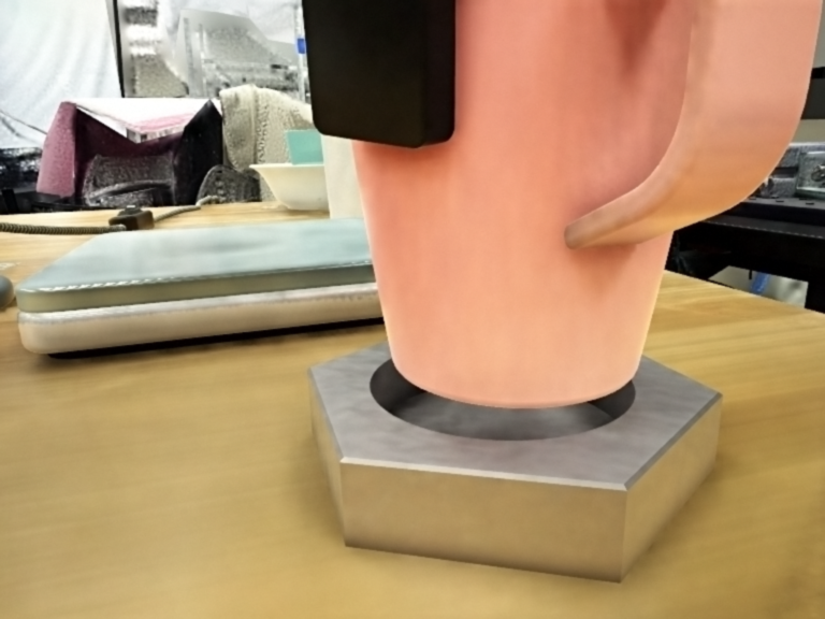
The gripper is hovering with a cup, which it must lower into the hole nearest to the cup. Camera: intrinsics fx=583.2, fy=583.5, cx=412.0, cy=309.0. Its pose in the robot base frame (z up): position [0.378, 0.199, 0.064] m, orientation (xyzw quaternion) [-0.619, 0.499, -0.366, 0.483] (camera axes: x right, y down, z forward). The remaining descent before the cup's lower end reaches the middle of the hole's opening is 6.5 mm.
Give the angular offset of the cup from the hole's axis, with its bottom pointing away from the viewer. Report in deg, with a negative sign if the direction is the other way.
0
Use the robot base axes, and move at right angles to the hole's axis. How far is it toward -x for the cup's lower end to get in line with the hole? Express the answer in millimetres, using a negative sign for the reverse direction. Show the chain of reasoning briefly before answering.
Move to the right ≈ -2.5 mm, along [0.08, -1.00, 0.00]
Move away from the viewer ≈ 6.4 mm, along [1.00, 0.08, 0.00]
x: -2.5 × 0.08 + 6.4 × 1.0 = 6.2 mm
=> -6.2
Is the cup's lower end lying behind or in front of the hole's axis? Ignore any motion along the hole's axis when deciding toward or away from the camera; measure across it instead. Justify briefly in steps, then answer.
Bottom at (510, 360), hole at (498, 378)
Gap along the axis ≈ 6.5 mm
Pushed straight in, it lands at (510, 390)
Its miss has a component of 12.0 px toward the viewer
Scale that way ≈ 1.87 px/mm
Offset = 12.0 / 1.87 = 6.4 mm
=> In front
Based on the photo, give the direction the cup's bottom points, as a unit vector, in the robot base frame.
[0.00, 0.00, -1.00]
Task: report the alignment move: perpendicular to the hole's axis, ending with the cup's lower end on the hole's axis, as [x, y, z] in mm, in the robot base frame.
[6.2, 3.0, 0.0]
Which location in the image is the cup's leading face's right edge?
(634, 364)
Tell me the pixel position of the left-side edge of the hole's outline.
(372, 374)
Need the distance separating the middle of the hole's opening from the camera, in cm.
12.7 cm
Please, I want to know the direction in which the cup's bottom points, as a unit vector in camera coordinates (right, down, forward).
[0.03, 0.96, 0.27]
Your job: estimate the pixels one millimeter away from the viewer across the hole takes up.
1.8
